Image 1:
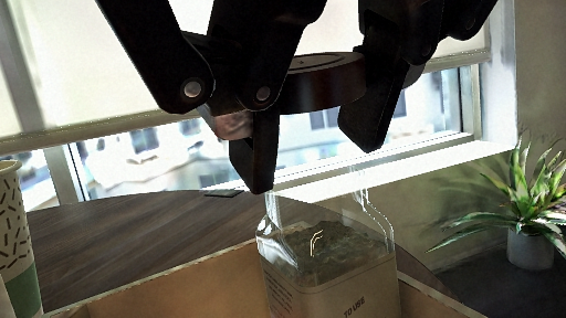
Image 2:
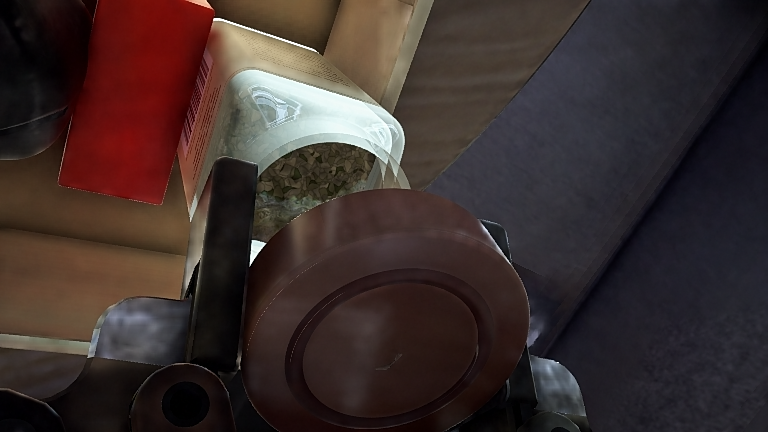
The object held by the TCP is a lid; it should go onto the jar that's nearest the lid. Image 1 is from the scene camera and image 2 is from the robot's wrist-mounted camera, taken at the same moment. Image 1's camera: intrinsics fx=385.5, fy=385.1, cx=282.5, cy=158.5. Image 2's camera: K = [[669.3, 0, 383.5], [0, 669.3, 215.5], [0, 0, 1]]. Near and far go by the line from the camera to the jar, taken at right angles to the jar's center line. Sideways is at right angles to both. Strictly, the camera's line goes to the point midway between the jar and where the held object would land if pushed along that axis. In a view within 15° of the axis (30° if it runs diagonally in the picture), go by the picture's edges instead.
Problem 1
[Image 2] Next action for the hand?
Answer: Swing the lid's rear end 8° right and 3° towards the camera, pivoting on its leading end. Then guide it straight on.
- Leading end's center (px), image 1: (303, 97)
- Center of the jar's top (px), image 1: (313, 178)
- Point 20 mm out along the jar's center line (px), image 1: (305, 125)
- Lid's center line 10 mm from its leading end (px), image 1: (300, 69)
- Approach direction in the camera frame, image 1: [0.15, 0.96, 0.23]
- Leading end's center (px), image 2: (374, 303)
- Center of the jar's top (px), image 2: (324, 223)
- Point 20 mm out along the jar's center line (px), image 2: (353, 271)
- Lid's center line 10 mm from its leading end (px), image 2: (388, 344)
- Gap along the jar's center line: 30 mm
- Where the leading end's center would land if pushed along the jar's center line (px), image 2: (327, 225)
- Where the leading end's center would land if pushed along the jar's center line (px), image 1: (315, 177)
